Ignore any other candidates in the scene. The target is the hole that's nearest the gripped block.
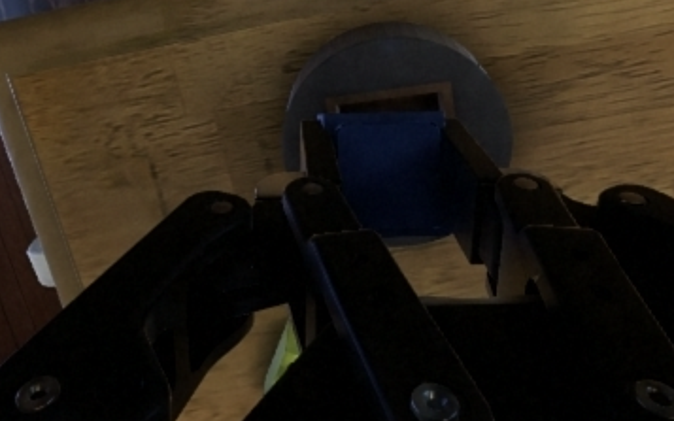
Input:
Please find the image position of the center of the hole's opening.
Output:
(395, 147)

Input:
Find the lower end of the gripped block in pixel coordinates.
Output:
(373, 167)

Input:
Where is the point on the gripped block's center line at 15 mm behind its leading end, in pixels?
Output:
(383, 172)

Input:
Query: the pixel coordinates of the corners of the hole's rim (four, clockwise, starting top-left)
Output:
(335, 105), (442, 91), (454, 188), (350, 199)

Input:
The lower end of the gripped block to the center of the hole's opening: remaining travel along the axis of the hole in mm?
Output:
19.1 mm

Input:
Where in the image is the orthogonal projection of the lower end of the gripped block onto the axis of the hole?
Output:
(400, 175)

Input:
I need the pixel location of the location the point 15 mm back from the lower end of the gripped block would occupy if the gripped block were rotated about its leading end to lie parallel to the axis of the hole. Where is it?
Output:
(376, 193)

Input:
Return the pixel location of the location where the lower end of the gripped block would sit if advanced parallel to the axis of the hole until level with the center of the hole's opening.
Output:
(370, 140)

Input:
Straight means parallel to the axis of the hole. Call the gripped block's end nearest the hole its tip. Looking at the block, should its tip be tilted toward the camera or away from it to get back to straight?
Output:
toward

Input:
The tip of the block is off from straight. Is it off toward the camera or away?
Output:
away

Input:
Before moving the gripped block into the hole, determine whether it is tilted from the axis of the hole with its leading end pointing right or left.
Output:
left

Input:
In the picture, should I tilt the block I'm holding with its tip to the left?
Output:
No

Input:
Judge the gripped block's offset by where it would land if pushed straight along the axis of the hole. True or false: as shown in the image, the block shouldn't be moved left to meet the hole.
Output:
True

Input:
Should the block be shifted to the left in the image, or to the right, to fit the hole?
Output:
It should be shifted to the right.

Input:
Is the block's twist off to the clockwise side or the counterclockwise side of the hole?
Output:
clockwise

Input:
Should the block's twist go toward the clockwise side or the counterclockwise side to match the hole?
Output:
counterclockwise

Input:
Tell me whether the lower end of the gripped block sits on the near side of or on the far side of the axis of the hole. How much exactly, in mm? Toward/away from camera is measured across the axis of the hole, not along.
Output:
near side, 3.4 mm

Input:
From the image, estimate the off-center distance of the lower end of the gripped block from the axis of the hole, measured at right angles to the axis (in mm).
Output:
8.1 mm
